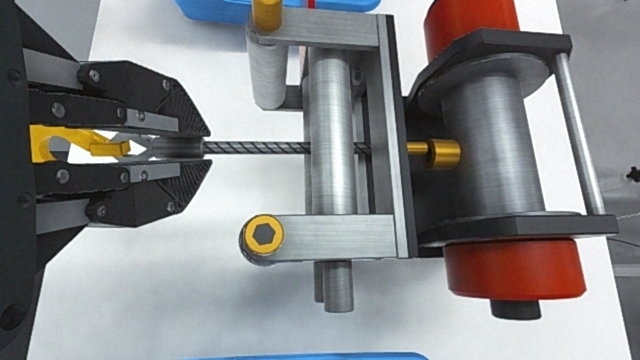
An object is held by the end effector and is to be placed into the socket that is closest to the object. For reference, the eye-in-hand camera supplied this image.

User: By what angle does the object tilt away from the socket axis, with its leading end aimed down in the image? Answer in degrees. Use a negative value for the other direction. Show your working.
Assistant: Leading end at [425, 148]
50 mm back along its center line: [351, 148]
If it were straight, that would be at [351, 146]
The difference has a component of 1.4 px down in the image
At about 1.58 px/mm, that's 1.4 / 1.58 = 0.9 mm
Its back end leans asin(0.9 / 50) = 1° that way, so its leading end points up in the image
=> -1
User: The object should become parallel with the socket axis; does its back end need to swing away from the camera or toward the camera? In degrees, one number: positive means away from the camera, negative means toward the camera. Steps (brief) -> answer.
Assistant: If it were straight, the object would be seen about 65° from end-on
It's seen about 64° from end-on
Its back end leans 65 - 64 = 1° toward the camera, so its leading end points away from the camera
=> 1
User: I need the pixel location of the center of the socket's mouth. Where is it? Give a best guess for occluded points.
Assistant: [428, 154]
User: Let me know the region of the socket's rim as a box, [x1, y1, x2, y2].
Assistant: [425, 147, 431, 161]
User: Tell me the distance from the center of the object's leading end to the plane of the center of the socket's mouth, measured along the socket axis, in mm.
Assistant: 2.3 mm
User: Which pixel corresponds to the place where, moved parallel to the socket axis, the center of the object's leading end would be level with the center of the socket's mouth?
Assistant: [428, 148]
